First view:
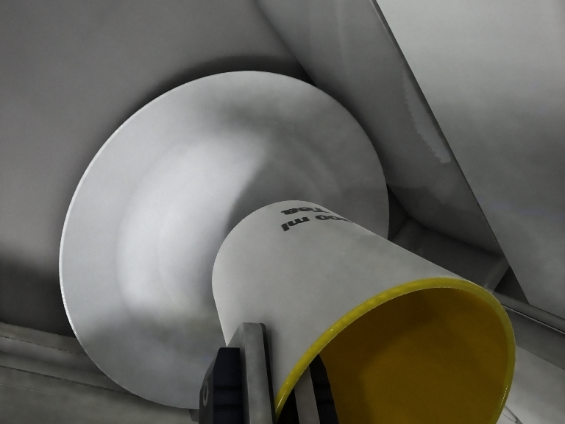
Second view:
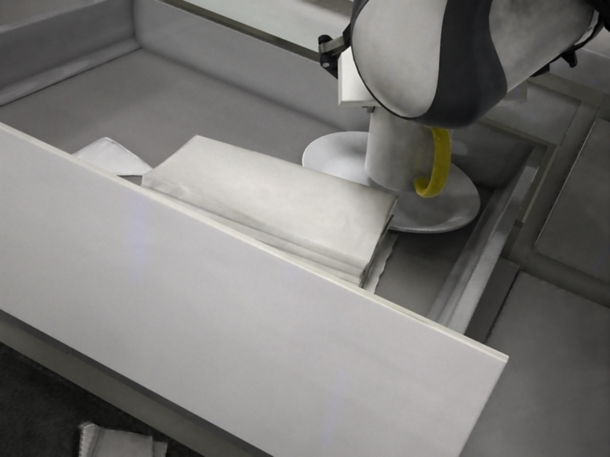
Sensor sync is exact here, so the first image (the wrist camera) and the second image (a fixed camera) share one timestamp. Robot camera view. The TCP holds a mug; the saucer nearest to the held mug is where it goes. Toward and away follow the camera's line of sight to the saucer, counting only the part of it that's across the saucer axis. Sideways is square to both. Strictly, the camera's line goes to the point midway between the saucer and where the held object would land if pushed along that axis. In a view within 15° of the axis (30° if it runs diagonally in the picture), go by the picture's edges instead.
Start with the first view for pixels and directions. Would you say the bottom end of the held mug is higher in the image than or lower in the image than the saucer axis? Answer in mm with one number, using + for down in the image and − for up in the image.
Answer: 0.5

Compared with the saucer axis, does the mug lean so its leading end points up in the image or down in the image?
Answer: Up

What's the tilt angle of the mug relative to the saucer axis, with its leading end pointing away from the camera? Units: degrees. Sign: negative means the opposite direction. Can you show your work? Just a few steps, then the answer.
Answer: If it were straight, the mug would be seen about 38° from end-on
It's seen about 32° from end-on
Its back end leans 38 - 32 = 6° towards the camera, so its leading end points away from the camera
Answer: 6

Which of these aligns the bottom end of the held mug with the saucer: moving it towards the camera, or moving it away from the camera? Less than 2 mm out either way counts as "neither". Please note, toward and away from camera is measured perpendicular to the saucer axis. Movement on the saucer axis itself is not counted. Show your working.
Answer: The first view: leading end at (286, 271), saucer at (265, 254)
The second view: leading end at (403, 170), saucer at (392, 176)
Let g be the gap along the axis, d the offset away from the first view's camera, and s the offset downward in the first view
s ≈ 0.5 mm
In the first view it looks 14.6 mm out along the axis: 0.55 g + 0.84 d = 14.6
In the second view it looks 9.6 mm out along the axis: 0.88 g - 0.08 d - 0.47 s = 9.6
Solving: g = 12.0 mm, d = 9.5 mm
Answer: Towards
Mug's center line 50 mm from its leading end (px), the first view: (329, 324)
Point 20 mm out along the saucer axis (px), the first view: (283, 267)
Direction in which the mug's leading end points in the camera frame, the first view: [-0.33, -0.25, 0.91]
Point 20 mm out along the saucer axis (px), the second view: (397, 160)
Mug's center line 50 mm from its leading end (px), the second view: (410, 128)
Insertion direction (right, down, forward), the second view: [-0.21, 0.80, 0.56]
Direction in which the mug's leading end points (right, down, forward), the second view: [-0.06, 0.78, 0.62]
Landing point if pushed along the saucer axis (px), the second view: (400, 180)
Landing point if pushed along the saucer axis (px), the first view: (276, 263)
